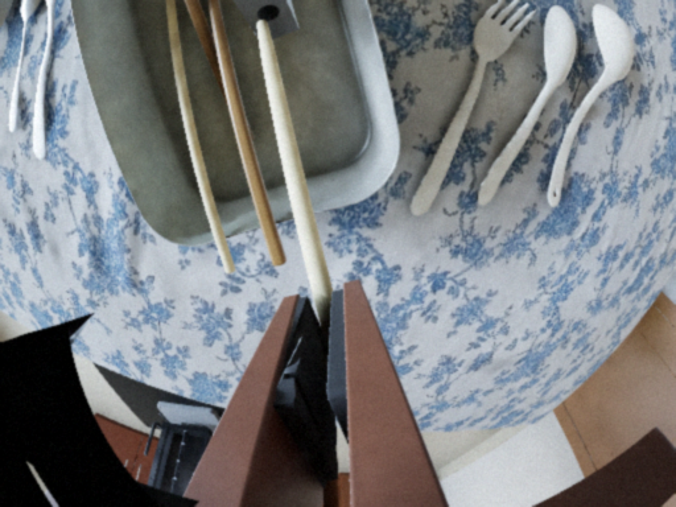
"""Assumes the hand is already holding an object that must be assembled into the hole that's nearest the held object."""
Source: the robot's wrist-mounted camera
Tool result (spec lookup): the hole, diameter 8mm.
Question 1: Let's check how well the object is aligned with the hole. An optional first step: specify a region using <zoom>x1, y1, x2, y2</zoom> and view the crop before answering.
<zoom>200, 0, 340, 140</zoom>
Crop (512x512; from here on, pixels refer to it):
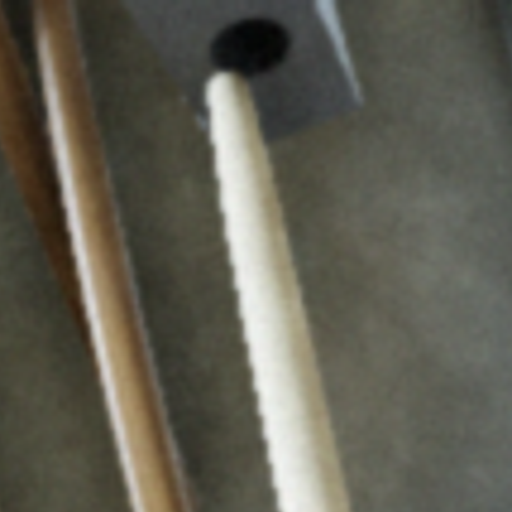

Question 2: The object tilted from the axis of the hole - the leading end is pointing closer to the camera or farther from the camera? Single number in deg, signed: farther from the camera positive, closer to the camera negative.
0

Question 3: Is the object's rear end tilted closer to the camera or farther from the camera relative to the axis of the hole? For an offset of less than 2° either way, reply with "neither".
neither

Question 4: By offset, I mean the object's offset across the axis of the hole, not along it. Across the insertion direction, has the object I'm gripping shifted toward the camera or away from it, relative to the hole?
It has shifted away from the camera.

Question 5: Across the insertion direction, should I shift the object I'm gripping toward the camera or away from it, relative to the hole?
I should shift it toward the camera.

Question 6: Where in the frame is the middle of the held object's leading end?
[226, 82]

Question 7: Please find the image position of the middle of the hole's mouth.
[250, 47]

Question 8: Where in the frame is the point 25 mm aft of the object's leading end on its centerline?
[261, 254]

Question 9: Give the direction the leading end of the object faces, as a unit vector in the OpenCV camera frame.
[-0.24, -0.97, 0.04]

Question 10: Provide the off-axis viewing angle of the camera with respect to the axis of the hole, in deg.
39

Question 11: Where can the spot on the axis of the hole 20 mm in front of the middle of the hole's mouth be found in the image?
[277, 178]

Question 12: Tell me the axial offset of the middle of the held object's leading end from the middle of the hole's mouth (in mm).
1.0

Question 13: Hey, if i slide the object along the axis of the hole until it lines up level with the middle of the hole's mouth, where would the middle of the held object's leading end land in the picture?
[225, 76]
